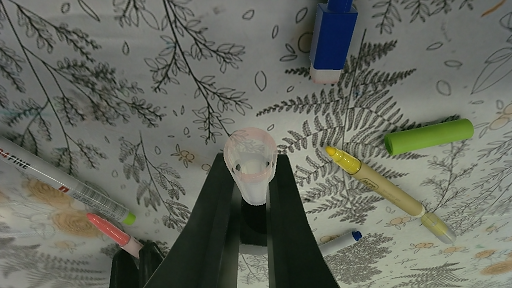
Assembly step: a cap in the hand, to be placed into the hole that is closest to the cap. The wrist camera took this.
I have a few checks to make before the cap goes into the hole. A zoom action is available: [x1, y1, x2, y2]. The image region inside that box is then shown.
[190, 148, 330, 288]
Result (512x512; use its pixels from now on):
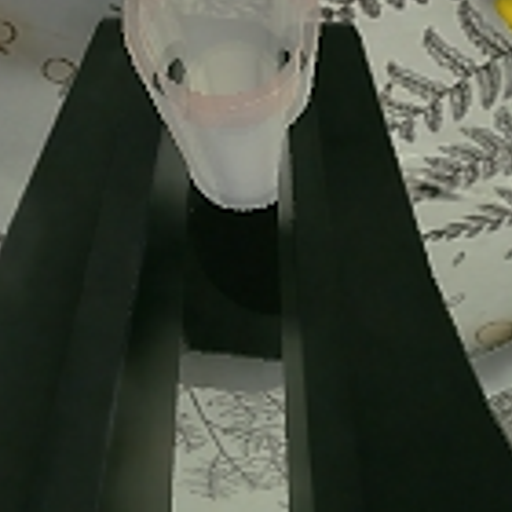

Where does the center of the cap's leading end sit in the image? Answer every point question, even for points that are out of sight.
[243, 152]

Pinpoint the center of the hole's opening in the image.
[276, 224]

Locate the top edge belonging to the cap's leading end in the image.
[243, 96]

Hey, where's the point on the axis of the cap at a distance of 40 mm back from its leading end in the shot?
[222, 18]

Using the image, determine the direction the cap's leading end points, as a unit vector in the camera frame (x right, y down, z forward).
[0.03, 0.35, 0.94]

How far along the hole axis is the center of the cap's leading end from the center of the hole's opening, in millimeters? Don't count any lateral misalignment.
1 mm

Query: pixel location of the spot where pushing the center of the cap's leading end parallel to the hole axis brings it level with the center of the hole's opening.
[241, 156]

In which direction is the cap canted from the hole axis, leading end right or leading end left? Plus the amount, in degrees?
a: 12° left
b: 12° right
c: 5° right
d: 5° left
b

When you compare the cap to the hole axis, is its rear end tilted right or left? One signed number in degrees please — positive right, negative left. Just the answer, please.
-12

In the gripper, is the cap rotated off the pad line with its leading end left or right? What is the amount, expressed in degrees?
0°

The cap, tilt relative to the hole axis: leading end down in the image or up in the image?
up

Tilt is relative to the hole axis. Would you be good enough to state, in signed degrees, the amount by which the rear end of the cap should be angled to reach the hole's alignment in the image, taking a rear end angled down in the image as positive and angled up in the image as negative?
-5°

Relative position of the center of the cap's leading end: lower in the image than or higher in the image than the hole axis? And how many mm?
higher, 6 mm
